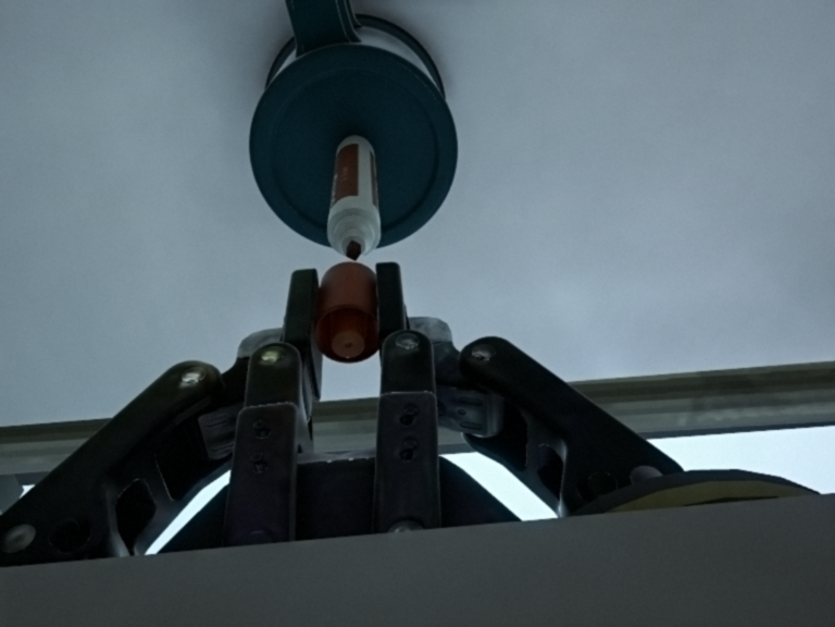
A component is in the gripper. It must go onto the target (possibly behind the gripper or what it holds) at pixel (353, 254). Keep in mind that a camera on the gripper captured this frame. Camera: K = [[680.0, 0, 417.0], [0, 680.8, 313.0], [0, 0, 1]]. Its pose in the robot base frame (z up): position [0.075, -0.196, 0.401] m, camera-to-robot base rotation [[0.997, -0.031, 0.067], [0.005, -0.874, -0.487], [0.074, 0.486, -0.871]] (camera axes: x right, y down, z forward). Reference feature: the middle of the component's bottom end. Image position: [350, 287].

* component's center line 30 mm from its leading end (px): [348, 343]
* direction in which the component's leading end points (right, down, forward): [-0.06, -0.54, 0.84]
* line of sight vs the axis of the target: 24°
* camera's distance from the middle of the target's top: 21.2 cm
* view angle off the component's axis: 30°
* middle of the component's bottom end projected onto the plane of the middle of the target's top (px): [350, 277]
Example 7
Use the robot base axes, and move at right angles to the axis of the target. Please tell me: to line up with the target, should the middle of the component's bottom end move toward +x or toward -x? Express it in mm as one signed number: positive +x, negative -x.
1
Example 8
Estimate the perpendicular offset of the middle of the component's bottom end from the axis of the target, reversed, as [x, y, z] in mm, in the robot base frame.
[1.2, 7.7, 0.0]
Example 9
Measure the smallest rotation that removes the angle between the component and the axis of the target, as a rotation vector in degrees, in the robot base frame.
[-3, 1, 0]
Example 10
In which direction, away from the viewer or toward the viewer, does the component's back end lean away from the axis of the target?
away
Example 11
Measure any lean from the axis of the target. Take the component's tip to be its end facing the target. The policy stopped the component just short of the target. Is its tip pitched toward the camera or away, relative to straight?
Its tip is pitched toward the camera.
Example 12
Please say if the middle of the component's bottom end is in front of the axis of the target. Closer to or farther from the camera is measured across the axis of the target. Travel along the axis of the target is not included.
no
